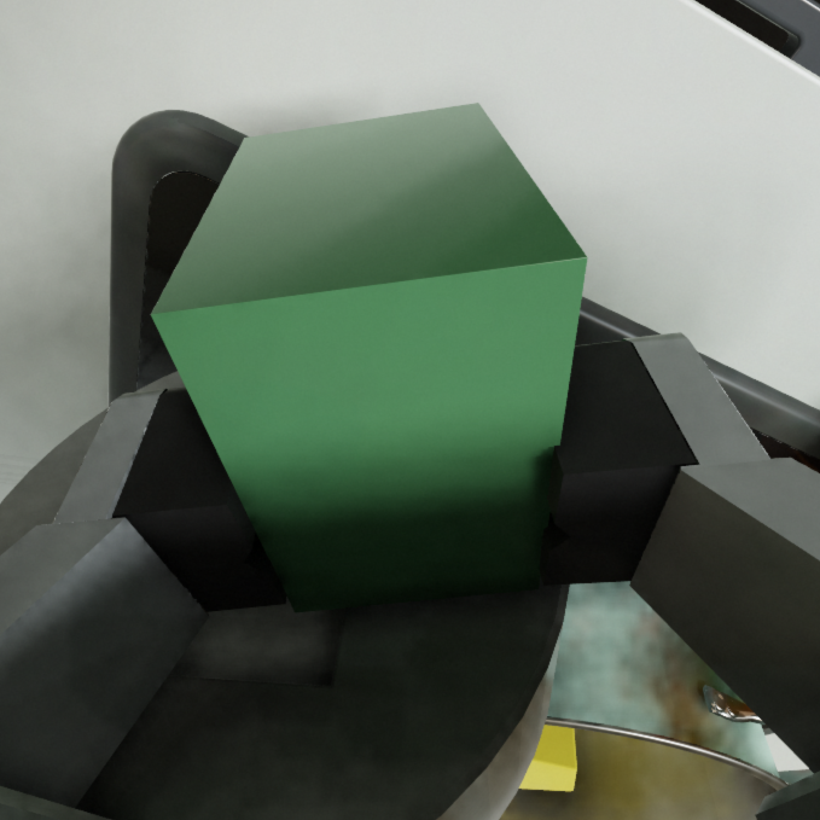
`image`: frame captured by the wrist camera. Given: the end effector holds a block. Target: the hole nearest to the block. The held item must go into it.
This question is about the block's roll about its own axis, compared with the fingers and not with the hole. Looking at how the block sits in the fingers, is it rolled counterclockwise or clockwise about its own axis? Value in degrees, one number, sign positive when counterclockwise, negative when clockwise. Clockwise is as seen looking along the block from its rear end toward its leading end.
+2

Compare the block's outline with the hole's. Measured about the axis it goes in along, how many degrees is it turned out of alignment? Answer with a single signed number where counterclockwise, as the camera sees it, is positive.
+9 degrees

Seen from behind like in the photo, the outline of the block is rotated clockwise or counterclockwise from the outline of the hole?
counterclockwise

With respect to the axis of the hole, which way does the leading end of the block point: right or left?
left

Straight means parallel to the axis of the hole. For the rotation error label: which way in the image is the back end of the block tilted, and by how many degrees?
Right, 2°

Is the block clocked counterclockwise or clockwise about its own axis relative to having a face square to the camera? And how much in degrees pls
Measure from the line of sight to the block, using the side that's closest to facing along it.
clockwise, 2°
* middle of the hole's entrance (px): (247, 512)
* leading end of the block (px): (403, 471)
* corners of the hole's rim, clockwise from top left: (197, 408), (382, 401), (331, 686), (57, 668)
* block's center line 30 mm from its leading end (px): (372, 257)
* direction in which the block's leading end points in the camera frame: [0.12, 0.72, 0.68]
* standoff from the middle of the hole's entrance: 1.3 mm
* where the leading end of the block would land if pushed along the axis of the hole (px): (404, 477)
